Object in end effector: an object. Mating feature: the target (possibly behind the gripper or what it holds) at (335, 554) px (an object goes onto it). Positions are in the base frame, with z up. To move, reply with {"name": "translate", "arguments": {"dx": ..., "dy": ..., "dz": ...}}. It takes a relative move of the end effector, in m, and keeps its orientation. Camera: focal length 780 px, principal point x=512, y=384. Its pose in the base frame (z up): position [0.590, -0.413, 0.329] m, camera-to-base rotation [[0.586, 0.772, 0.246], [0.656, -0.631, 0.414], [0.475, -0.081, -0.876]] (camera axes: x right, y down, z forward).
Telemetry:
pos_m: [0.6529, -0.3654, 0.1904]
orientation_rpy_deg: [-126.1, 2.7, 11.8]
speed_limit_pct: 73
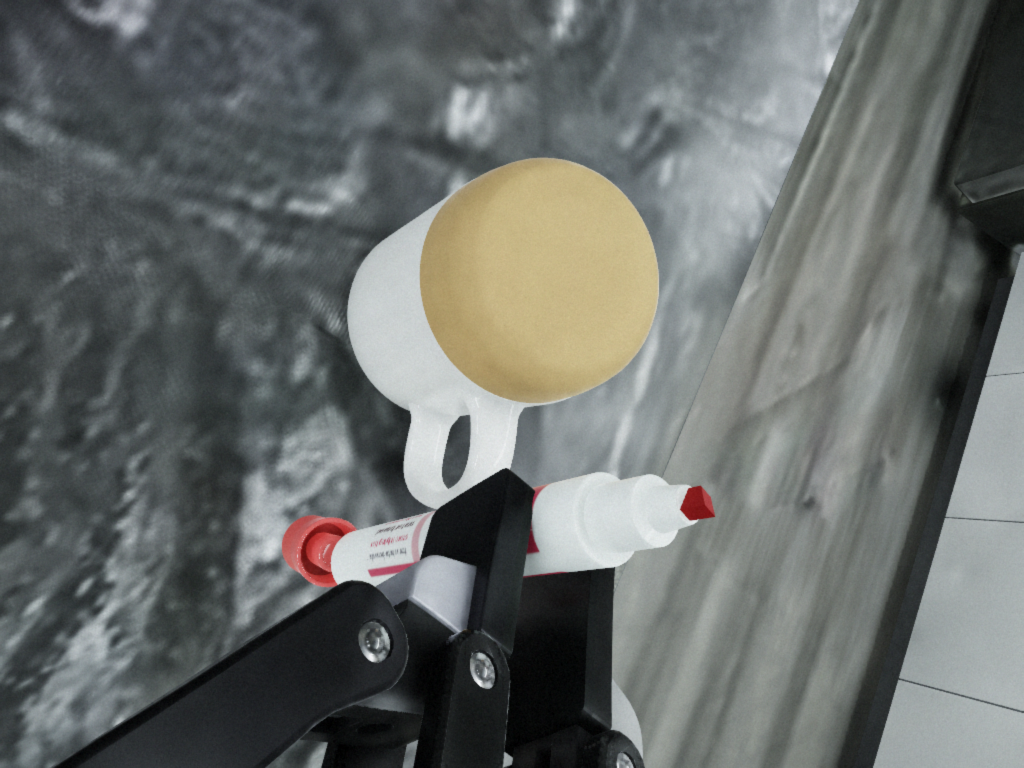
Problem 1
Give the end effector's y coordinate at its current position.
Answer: -0.3654
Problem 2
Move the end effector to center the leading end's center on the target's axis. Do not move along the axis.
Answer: {"name": "translate", "arguments": {"dx": -0.0050, "dy": -0.0024, "dz": 0.0000}}
